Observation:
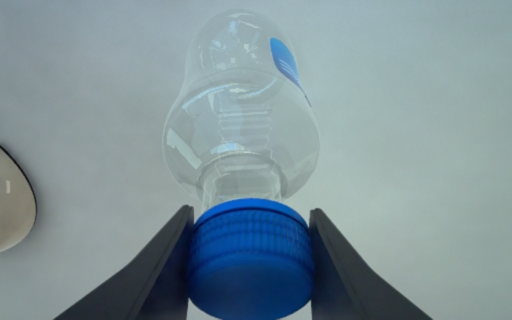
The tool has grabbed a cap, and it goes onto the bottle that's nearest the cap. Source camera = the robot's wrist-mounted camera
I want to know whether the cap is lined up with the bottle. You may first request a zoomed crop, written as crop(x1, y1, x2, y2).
crop(120, 70, 370, 320)
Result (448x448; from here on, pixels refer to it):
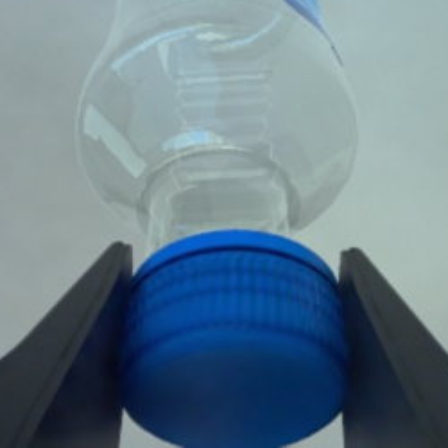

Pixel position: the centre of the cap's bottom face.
[233, 301]

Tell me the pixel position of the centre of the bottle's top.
[218, 275]

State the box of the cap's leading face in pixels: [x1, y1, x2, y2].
[128, 228, 339, 359]

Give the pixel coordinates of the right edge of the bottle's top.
[293, 273]

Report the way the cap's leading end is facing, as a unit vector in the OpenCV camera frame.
[-0.02, -0.65, 0.76]

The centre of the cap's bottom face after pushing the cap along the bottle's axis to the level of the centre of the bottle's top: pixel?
[232, 237]

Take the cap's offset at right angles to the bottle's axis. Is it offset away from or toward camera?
Toward

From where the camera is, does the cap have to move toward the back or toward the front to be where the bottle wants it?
back

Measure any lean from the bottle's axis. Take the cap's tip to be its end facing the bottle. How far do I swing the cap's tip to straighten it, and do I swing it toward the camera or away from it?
3°, away from the camera

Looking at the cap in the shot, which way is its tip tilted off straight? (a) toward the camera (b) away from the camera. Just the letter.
a

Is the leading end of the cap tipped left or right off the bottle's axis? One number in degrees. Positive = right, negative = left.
0

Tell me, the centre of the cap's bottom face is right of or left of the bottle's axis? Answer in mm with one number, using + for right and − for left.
2
